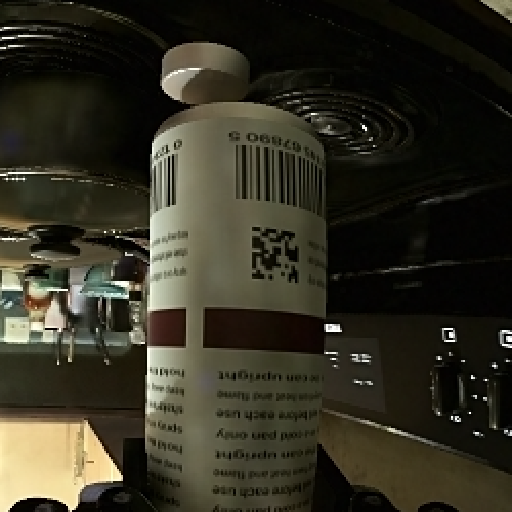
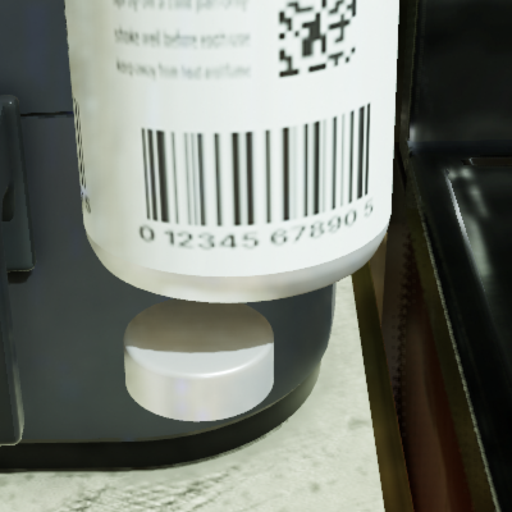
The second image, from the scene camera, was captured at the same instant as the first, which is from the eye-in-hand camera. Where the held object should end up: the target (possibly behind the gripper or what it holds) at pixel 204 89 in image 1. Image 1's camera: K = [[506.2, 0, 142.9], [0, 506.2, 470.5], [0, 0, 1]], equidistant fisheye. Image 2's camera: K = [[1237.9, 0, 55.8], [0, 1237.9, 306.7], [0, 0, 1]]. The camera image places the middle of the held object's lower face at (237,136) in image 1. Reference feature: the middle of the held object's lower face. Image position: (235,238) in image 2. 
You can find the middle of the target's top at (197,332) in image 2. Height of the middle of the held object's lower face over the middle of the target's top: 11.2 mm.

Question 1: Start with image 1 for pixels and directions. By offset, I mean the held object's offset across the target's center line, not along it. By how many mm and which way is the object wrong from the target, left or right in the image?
10.5 mm right
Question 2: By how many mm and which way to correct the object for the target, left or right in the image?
10.5 mm left
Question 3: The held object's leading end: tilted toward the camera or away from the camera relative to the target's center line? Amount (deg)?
away, 0.1 degrees
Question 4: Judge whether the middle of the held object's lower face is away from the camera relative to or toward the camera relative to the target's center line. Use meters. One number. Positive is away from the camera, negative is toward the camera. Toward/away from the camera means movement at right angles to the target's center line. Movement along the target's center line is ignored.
0.0104
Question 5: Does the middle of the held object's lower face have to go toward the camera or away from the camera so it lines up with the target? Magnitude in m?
toward, 0.0104 m
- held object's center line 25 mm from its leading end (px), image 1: (238,208)
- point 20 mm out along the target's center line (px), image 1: (201,146)
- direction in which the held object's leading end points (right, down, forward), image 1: [0.02, -0.97, -0.24]
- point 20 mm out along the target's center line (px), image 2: (195,229)
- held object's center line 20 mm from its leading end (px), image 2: (232,131)
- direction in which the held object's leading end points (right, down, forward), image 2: [0.09, 0.88, 0.47]
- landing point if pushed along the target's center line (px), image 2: (235,292)
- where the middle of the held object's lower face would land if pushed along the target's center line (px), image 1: (238,106)
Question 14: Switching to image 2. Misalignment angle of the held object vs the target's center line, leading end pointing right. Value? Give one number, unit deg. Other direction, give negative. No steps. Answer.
0.9
